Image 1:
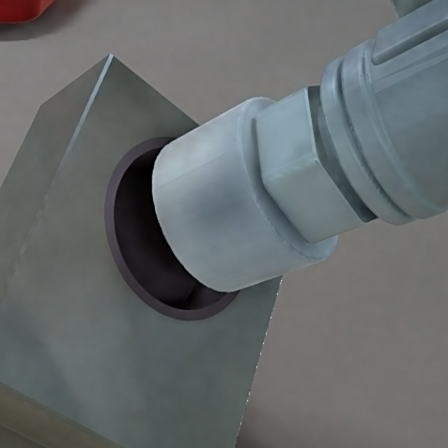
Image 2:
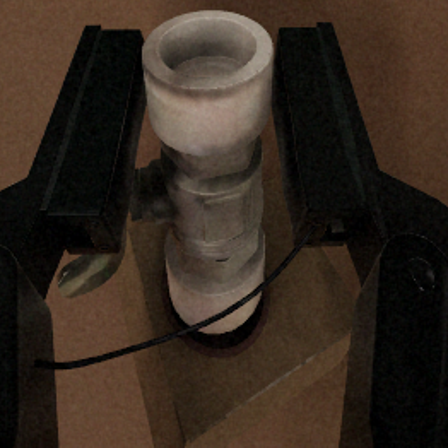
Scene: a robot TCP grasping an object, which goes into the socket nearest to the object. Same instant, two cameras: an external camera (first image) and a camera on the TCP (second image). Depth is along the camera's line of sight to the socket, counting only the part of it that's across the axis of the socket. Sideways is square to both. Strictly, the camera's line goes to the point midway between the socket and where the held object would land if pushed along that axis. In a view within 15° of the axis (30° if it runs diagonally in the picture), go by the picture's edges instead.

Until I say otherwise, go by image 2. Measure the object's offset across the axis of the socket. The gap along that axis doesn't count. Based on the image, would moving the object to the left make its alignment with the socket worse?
Yes

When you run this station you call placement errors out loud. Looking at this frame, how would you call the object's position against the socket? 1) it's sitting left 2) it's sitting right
1

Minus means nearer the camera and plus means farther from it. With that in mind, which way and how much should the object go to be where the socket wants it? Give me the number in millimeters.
+0.9 mm

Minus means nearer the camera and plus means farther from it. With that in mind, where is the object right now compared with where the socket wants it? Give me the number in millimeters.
-0.9 mm

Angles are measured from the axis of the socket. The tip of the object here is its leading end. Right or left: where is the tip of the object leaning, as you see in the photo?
right

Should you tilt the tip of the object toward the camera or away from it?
toward
